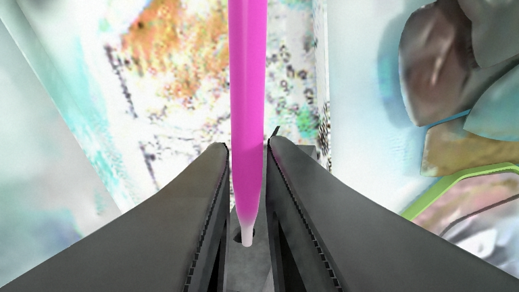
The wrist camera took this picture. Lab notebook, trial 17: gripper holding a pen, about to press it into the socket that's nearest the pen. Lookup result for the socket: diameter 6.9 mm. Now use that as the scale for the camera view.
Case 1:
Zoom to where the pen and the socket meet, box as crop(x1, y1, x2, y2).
crop(160, 122, 330, 292)
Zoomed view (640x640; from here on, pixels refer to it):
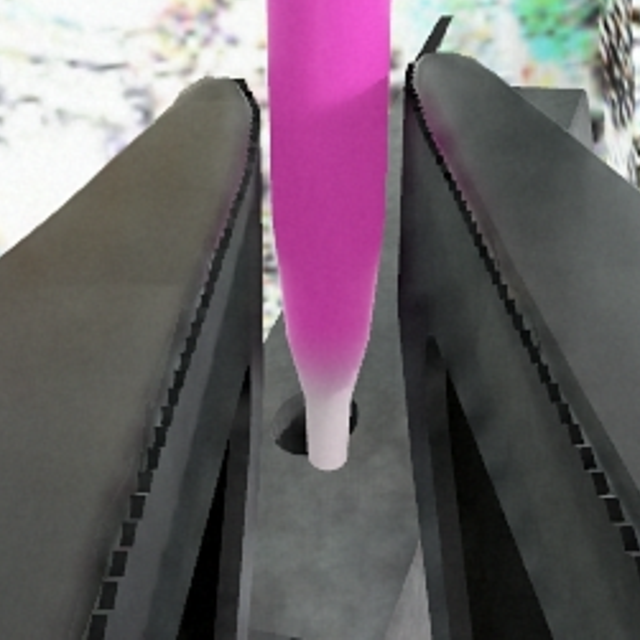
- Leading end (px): (327, 455)
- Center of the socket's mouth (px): (314, 420)
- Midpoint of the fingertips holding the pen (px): (330, 146)
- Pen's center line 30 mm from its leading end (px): (328, 111)
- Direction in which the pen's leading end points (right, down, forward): [-0.02, 0.84, 0.54]
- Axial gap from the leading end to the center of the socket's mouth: 3 mm
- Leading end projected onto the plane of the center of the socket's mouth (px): (336, 484)
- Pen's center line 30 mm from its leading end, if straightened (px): (227, 119)

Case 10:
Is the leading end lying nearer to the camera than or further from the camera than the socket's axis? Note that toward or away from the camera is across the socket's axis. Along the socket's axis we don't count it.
Nearer

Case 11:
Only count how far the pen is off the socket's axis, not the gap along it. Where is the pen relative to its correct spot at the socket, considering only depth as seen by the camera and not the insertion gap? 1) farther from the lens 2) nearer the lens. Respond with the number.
2

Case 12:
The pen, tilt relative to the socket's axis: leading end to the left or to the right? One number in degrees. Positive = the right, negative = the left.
-11

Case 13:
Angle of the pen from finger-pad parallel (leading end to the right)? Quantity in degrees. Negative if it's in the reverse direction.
0
